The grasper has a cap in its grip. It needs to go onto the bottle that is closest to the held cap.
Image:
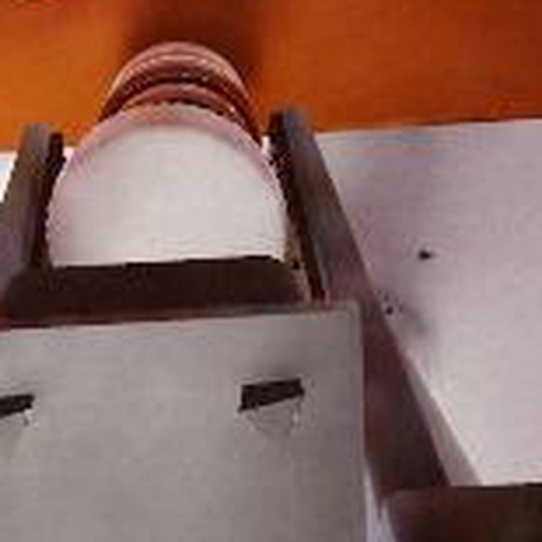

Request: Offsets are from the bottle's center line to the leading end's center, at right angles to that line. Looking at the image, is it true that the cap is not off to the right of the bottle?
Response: Yes
